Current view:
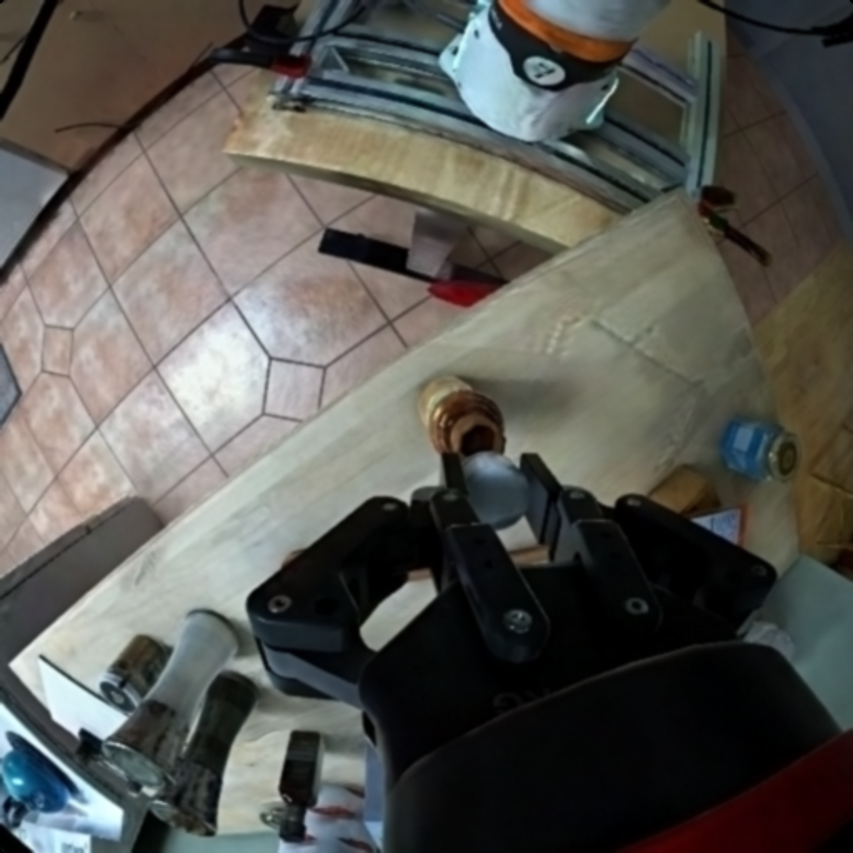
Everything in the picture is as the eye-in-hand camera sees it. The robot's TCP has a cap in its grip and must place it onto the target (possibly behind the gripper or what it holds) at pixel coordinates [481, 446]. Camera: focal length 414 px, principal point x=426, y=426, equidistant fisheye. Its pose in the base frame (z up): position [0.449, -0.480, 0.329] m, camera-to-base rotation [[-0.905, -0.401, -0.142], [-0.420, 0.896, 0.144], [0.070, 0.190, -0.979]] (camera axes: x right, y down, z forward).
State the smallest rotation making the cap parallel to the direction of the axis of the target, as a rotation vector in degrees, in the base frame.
[-5, -4, 0]
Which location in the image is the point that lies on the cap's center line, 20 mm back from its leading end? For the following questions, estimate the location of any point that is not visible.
x=496, y=497
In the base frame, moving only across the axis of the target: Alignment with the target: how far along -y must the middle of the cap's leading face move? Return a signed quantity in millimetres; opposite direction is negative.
11.6
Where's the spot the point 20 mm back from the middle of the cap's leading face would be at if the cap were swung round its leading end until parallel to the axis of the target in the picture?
x=497, y=502
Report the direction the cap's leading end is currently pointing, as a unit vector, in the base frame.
[-0.07, 0.08, -0.99]
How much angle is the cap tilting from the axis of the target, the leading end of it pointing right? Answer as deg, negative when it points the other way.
1.9
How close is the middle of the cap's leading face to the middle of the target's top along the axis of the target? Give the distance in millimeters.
Can't tell exactly from this far: probably 12 to 33 mm. A closer look would settle it.
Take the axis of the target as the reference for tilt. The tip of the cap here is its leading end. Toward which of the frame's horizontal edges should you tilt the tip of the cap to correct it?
Toward the top edge
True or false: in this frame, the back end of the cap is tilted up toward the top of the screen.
True
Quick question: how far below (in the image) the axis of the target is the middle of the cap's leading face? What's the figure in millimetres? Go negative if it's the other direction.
12.0
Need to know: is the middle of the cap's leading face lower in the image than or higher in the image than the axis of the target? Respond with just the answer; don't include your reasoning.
Lower
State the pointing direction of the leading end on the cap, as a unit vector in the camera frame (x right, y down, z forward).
[-0.04, -0.09, 1.00]
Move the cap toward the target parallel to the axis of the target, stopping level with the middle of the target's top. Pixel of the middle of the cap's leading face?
x=477, y=471
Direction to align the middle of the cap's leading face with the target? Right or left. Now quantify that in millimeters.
Right, 1.7 mm
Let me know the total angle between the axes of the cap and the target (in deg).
6.2°
